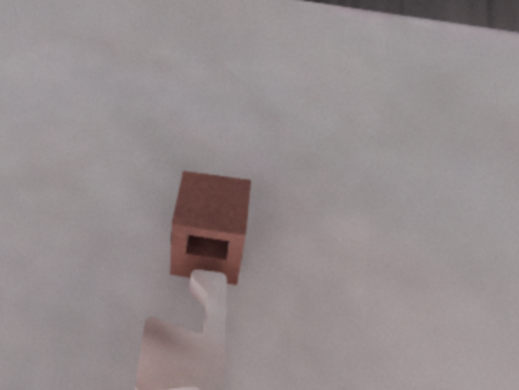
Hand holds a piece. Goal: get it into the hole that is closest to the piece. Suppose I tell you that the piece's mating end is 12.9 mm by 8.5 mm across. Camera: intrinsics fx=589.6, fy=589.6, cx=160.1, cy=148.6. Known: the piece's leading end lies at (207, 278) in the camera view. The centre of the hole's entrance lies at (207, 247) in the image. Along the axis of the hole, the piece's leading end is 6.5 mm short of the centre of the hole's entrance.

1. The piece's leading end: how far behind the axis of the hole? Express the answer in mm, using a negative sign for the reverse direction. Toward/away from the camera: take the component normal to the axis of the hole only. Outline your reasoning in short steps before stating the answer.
Leading end at (207, 278), hole at (207, 247)
Gap along the axis ≈ 6.5 mm
Pushed straight in, it lands at (209, 264)
Its miss has a component of 15.9 px away from the viewer
Scale that way ≈ 1.66 px/mm
Offset = 15.9 / 1.66 = 9.6 mm
Answer: 9.6
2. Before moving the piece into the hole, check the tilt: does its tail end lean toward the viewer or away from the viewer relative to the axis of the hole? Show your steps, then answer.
Leading end at (207, 278)
30 mm back along its center line: (203, 351)
If it were straight, that would be at (196, 352)
The difference has a component of 2.6 px toward the viewer
At about 1.53 px/mm, that's 2.6 / 1.53 = 1.7 mm
Its tail end leans asin(1.7 / 30) = 3° that way, so its leading end points away from the viewer
Answer: Toward
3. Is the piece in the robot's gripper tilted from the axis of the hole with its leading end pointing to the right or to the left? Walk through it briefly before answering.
Leading end at (207, 278)
30 mm back along its center line: (203, 351)
If it were straight, that would be at (196, 352)
The difference has a component of 6.7 px to the right
At about 3.05 px/mm, that's 6.7 / 3.05 = 2.2 mm
Its tail end leans asin(2.2 / 30) = 4° that way, so its leading end points to the left
Answer: Left
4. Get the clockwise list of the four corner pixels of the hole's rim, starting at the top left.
(186, 234), (229, 241), (226, 259), (185, 253)
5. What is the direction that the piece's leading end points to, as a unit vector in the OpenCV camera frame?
[0.10, -0.63, 0.77]
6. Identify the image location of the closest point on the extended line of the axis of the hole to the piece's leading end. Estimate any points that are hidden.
(204, 261)
